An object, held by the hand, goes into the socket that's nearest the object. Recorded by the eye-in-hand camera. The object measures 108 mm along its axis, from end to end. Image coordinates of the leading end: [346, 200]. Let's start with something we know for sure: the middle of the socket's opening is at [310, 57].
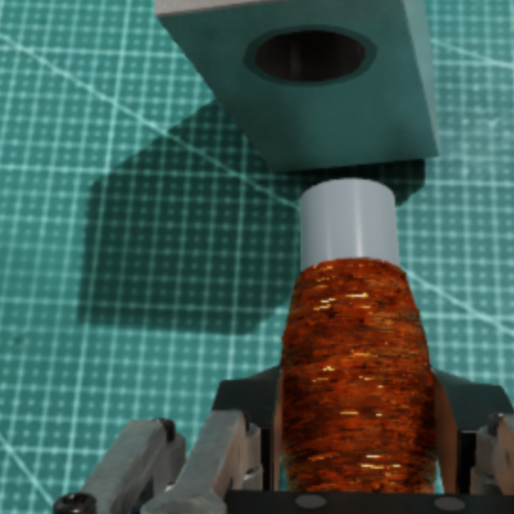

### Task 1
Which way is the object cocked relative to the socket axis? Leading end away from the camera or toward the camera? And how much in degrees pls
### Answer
Away, 9 degrees
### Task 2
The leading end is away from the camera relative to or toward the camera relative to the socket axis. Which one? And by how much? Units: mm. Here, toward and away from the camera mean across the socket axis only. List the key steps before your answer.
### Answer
Leading end at [346, 200], socket at [310, 57]
Gap along the axis ≈ 37.3 mm
Pushed straight in, it lands at [342, 72]
Its miss has a component of 16.1 px away from the camera
Scale that way ≈ 1.67 px/mm
Offset = 16.1 / 1.67 = 9.6 mm
Answer: Away, 9.6 mm
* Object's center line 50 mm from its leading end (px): [355, 390]
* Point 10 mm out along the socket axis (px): [310, 91]
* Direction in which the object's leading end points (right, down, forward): [-0.02, -0.87, 0.48]
